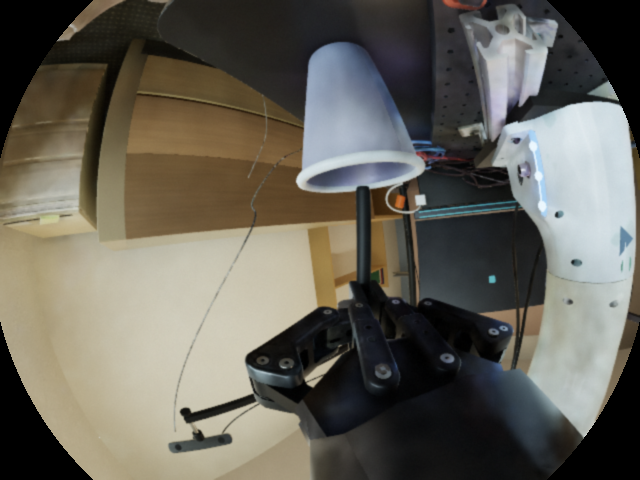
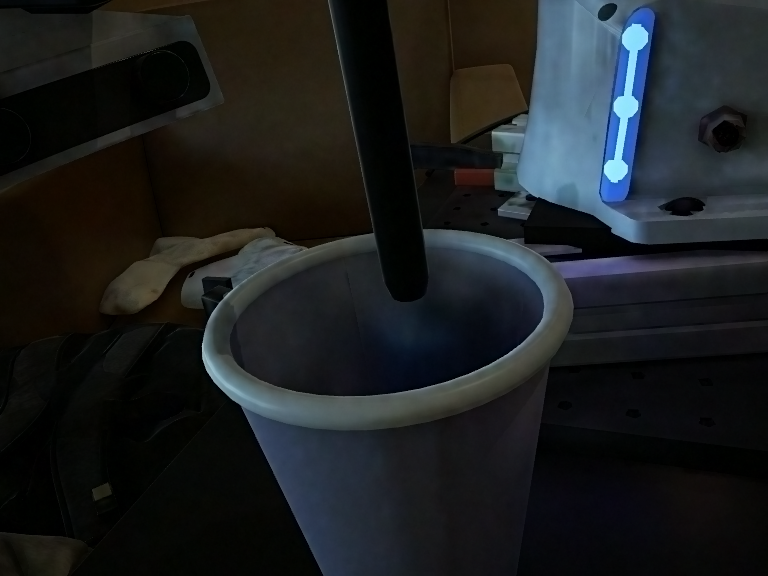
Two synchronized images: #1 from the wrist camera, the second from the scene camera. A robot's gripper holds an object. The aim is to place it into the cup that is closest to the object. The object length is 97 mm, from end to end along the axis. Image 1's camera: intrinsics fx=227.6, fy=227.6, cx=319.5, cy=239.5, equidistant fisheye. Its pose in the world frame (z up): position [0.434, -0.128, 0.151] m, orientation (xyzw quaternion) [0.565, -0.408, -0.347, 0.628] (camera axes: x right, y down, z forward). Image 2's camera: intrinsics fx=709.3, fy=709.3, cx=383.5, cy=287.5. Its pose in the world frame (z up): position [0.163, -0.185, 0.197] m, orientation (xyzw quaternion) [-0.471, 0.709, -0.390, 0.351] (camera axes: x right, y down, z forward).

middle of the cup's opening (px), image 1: [361, 180]
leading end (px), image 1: [362, 186]
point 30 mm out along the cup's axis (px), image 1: [367, 223]
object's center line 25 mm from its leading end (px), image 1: [363, 221]
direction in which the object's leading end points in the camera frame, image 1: [-0.02, -1.00, -0.08]
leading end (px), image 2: [408, 291]
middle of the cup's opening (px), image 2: [383, 297]
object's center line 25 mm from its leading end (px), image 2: [392, 195]
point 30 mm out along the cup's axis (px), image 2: [365, 179]
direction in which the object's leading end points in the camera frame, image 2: [0.16, 0.83, 0.54]
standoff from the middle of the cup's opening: 3 mm
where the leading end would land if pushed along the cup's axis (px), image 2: [410, 303]
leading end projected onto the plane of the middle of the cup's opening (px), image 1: [362, 182]

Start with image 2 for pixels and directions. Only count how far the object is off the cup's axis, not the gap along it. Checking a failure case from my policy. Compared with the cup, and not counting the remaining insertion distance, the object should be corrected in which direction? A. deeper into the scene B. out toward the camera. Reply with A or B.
A

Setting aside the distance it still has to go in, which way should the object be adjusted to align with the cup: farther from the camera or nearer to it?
Farther

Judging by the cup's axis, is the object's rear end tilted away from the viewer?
no

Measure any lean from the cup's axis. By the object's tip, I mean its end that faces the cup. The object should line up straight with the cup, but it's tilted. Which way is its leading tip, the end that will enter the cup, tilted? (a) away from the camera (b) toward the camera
a

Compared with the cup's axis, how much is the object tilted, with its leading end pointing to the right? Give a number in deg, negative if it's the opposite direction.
+2

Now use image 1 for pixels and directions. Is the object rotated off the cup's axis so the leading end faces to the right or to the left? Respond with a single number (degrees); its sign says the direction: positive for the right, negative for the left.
+6
